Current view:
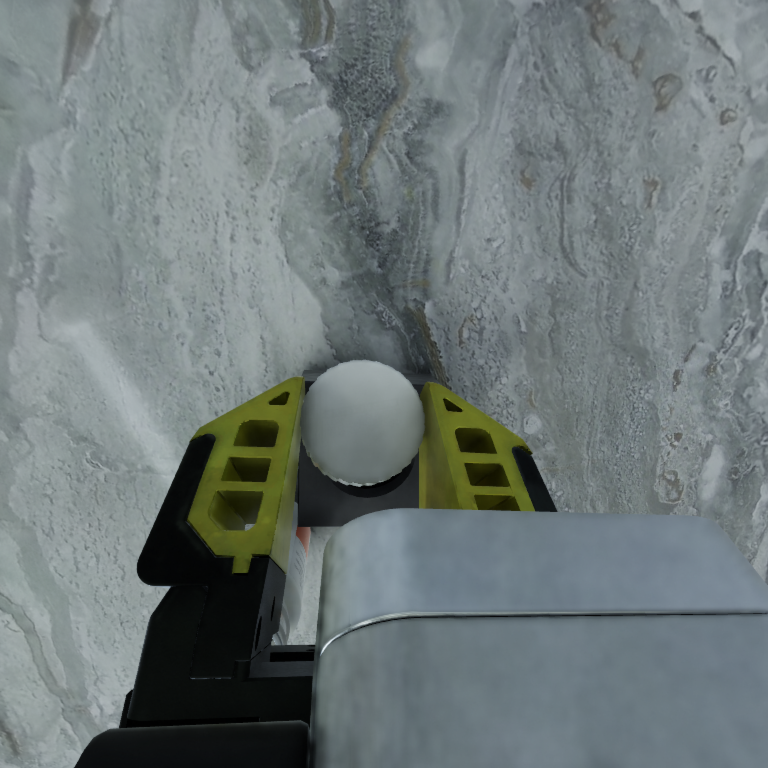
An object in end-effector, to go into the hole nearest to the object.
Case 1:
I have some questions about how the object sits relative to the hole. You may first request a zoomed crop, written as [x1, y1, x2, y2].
[160, 300, 510, 650]
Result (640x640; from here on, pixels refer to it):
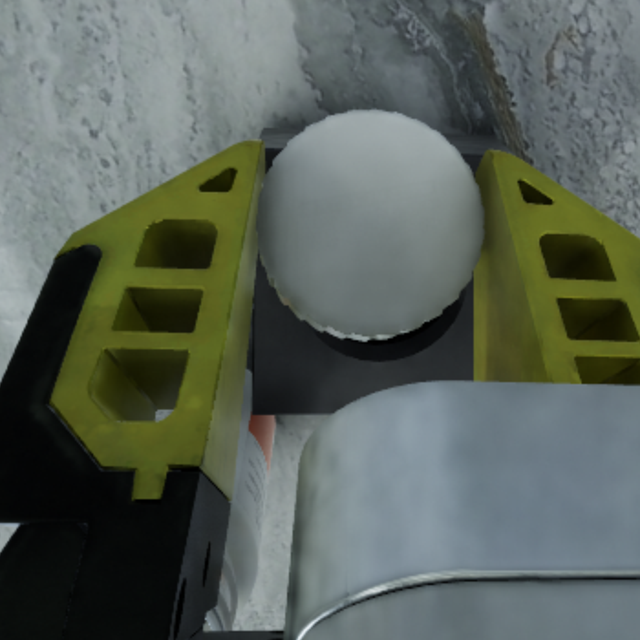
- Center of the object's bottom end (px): [365, 231]
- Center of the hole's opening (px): [382, 282]
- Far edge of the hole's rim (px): [394, 360]
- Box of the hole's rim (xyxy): [295, 199, 467, 361]
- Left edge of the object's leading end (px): [258, 248]
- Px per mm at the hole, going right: 4.1
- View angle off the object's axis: 10°
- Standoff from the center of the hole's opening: 32.8 mm
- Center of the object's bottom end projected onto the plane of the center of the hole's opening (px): [359, 188]
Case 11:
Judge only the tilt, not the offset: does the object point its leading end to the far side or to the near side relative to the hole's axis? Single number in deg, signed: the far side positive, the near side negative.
27
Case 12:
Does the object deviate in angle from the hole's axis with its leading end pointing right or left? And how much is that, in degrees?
Left, 6°
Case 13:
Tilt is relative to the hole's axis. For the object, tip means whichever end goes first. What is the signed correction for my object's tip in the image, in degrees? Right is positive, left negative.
6°
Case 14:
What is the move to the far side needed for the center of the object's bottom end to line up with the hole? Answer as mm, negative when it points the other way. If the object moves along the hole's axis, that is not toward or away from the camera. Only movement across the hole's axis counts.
24.3
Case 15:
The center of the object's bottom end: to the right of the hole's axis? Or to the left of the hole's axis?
Left
